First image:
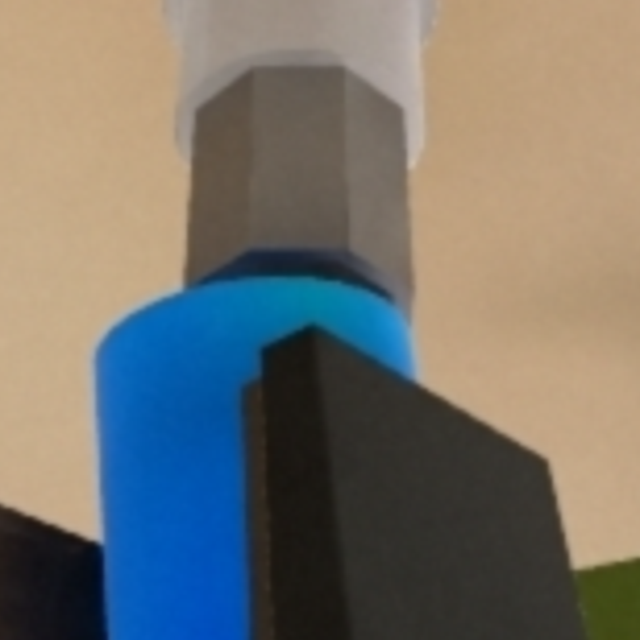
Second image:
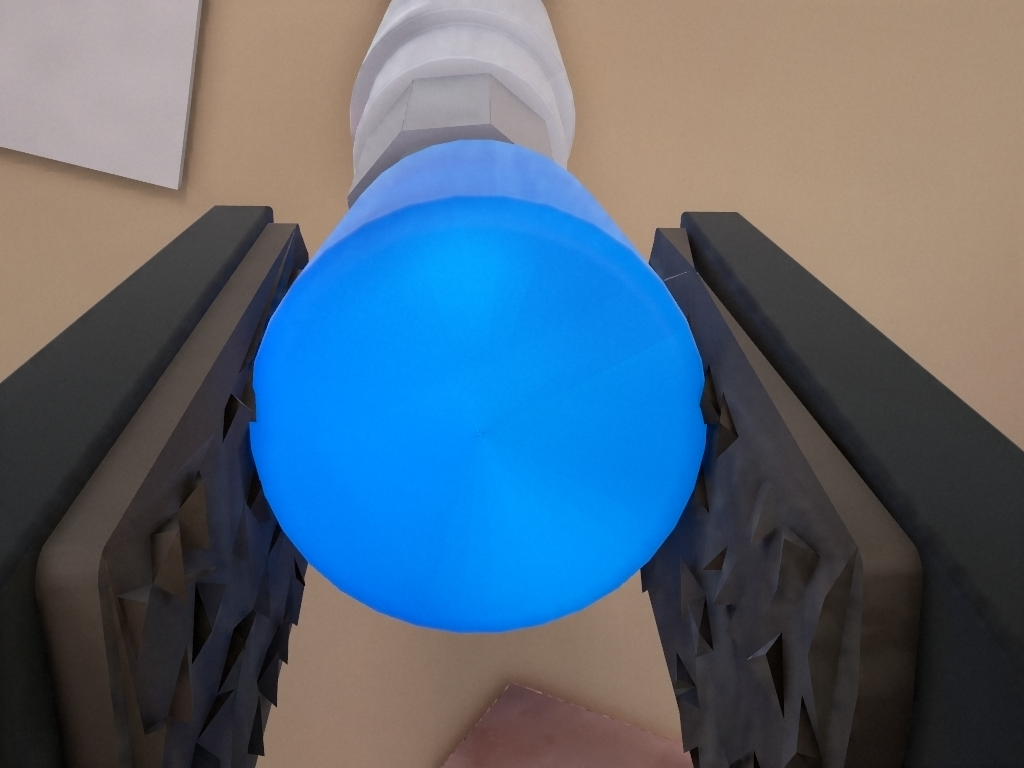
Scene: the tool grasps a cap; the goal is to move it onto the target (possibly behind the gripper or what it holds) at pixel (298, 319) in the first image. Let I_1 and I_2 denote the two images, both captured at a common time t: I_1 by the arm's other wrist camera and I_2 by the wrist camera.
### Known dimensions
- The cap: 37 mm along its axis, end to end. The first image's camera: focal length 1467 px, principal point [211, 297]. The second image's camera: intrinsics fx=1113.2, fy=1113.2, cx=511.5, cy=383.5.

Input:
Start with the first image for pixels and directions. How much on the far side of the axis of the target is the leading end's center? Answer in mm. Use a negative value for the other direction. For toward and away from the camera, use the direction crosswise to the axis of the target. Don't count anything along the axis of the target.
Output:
-1
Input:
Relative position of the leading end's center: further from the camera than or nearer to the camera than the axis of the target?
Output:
Nearer
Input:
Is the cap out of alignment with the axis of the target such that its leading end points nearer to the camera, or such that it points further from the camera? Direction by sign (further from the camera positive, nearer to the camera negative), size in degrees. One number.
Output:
-9
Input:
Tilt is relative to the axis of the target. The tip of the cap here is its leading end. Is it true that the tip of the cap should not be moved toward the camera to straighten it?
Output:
Yes
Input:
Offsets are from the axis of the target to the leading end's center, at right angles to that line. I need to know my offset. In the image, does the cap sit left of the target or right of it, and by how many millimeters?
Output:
Left of it, 4 mm
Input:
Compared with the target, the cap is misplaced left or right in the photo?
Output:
Left
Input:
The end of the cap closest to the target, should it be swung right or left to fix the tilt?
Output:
It should be swung right.
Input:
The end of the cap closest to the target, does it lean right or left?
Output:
It leans left.
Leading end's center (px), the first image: [251, 352]
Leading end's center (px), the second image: [477, 286]
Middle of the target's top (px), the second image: [456, 229]
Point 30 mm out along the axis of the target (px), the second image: [446, 397]
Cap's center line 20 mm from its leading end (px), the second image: [478, 348]
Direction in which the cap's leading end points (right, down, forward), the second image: [-0.03, -0.29, 0.96]
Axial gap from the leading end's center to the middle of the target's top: 4 mm
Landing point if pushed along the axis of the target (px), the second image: [477, 267]
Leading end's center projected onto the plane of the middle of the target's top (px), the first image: [252, 308]
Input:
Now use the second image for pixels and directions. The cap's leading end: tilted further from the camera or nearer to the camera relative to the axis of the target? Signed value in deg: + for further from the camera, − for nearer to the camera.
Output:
11
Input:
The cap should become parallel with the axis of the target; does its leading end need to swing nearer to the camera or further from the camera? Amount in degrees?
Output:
11° nearer
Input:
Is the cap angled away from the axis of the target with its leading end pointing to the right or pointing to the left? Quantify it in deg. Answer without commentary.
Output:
0°
